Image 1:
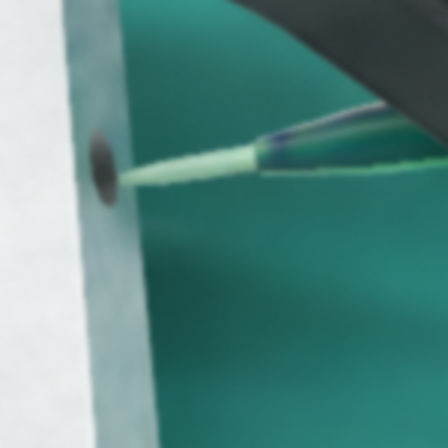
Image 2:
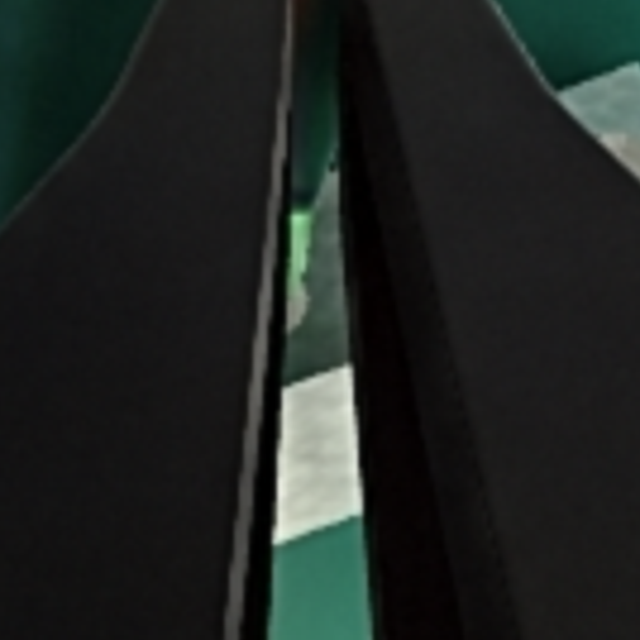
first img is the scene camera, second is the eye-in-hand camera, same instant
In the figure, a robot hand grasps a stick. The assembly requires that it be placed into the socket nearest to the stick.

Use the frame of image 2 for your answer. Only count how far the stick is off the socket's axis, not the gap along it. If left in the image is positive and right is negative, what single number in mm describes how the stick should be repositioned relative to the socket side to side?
+2.4 mm
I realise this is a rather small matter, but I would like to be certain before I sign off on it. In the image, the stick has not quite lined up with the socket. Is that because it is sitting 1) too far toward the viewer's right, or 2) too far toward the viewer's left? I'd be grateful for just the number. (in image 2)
1
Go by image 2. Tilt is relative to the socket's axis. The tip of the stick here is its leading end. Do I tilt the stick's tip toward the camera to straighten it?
No.
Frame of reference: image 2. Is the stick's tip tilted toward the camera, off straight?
Yes.
